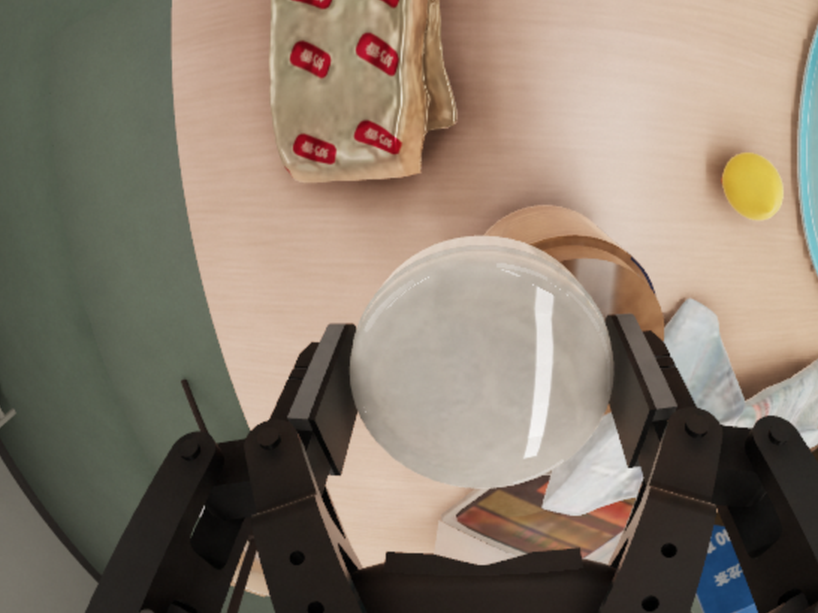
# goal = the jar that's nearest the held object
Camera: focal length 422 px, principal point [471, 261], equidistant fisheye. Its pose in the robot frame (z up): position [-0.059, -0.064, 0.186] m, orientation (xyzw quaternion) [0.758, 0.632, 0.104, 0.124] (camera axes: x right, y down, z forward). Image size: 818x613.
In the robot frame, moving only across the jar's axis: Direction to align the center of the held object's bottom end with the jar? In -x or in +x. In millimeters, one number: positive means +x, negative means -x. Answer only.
8.6
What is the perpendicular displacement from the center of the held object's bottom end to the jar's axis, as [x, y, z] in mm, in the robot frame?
[8.6, 28.6, 0.0]
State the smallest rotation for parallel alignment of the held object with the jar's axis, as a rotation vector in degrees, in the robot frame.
[0, 6, 0]
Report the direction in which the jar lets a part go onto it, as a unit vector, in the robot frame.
[0.00, 0.00, -1.00]
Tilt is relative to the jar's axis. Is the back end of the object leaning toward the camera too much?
Yes
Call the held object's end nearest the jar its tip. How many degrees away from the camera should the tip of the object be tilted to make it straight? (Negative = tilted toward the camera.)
-6°
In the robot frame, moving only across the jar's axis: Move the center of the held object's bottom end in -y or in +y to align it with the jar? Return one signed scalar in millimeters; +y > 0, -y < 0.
28.6
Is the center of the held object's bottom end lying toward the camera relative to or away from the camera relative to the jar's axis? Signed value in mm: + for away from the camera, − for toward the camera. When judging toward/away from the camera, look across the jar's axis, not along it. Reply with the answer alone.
-11.0
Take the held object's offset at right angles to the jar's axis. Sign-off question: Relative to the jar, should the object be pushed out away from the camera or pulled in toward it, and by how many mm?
Out away from the camera, 11.0 mm
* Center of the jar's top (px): [575, 351]
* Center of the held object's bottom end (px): [481, 353]
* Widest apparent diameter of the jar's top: 193 px
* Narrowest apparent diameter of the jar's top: 161 px
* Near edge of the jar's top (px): [557, 260]
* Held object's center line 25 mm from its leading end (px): [481, 396]
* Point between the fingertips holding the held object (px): [481, 344]
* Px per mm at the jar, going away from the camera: 2.6
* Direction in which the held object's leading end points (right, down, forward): [0.02, -0.22, 0.98]
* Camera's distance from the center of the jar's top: 13.6 cm
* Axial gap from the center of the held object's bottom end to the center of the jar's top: 5.3 mm
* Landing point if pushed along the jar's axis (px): [481, 344]
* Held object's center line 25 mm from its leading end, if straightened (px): [484, 405]
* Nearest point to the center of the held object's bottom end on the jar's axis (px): [578, 360]
